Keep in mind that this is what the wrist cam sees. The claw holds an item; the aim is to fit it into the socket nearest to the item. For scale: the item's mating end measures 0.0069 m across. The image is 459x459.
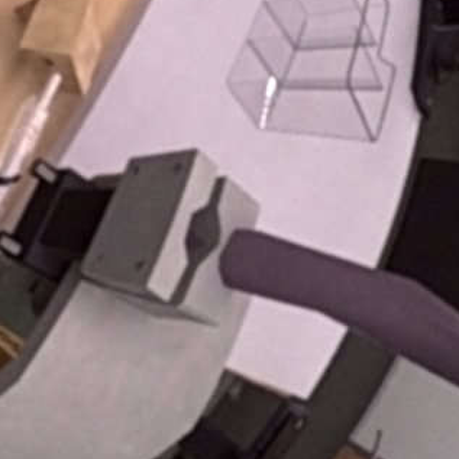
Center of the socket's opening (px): (45, 61)
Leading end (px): (58, 72)
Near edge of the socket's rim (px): (46, 57)
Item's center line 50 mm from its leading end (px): (12, 166)
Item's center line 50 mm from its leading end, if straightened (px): (20, 169)
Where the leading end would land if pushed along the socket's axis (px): (60, 67)

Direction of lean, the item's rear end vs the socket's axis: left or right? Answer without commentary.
Left
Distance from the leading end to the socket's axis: 7.6 mm
